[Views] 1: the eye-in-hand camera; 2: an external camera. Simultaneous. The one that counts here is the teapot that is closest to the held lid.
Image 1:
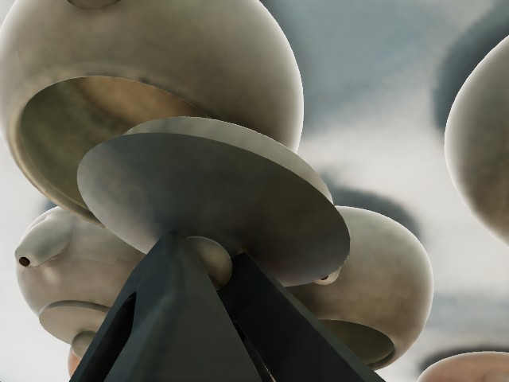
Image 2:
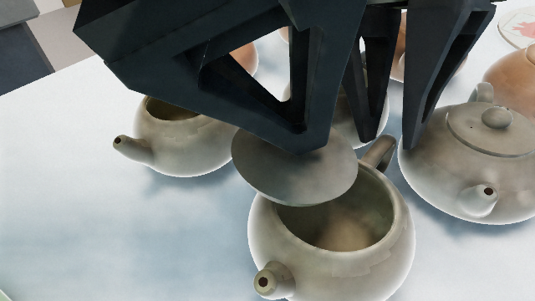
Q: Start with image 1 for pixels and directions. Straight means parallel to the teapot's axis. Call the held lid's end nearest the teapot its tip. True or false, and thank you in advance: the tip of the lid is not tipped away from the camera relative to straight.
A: True
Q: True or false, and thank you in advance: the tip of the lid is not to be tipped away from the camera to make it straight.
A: False
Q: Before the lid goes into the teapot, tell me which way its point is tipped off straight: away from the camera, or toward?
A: Toward
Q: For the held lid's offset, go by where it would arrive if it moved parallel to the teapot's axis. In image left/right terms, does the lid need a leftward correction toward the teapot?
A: Yes
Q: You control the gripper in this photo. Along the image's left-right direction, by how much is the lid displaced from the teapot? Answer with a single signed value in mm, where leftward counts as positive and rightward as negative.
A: -21 mm
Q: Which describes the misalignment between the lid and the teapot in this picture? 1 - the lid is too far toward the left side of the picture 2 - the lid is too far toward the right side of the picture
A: 2
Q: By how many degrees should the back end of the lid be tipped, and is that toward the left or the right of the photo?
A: 3°, toward the right.
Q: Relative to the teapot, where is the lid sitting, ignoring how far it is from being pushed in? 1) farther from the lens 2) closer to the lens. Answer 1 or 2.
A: 2
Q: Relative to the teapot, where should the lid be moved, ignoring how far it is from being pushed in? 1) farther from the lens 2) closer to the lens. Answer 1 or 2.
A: 1
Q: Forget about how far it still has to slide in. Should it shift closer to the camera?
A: No
